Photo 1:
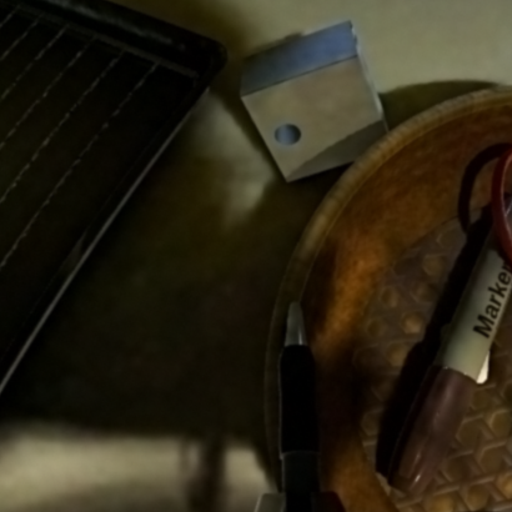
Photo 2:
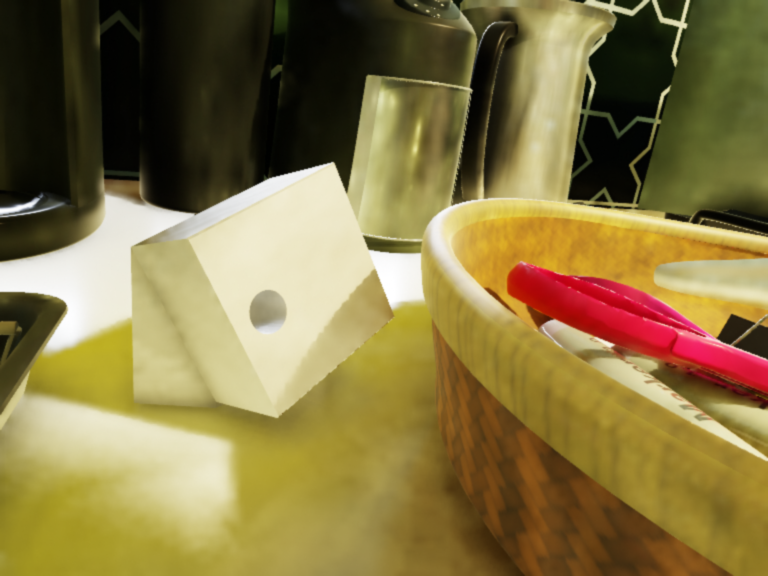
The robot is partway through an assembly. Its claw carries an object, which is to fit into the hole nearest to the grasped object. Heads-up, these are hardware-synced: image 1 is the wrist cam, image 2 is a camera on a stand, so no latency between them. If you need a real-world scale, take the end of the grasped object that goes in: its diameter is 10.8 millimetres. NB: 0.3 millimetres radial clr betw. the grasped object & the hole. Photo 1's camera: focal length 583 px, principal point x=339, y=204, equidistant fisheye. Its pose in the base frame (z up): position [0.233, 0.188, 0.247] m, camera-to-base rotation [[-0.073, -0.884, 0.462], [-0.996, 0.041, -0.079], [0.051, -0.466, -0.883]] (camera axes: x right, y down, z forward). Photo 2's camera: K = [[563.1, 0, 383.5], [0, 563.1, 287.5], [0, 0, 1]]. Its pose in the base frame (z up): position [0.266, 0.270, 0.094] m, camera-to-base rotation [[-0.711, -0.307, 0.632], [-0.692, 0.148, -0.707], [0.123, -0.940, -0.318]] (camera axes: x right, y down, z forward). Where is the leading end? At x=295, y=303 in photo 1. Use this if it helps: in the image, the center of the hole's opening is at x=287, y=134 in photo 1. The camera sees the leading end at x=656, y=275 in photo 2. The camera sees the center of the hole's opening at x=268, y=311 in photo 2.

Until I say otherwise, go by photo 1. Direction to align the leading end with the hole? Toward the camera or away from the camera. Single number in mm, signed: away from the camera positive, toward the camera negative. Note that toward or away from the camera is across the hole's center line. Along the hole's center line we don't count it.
7.2
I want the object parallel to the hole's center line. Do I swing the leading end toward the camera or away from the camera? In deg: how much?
away, 6 degrees
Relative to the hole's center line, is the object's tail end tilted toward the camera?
no
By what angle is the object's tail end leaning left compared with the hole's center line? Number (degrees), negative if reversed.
1
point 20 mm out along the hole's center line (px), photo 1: x=288, y=164
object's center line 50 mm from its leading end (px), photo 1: x=300, y=462
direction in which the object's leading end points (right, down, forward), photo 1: [-0.06, -0.76, 0.64]
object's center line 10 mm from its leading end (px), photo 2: x=740, y=281
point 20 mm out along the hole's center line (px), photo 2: x=317, y=313
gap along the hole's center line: 95.2 mm
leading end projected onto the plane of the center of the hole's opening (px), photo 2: x=266, y=283
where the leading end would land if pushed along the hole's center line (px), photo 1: x=288, y=121
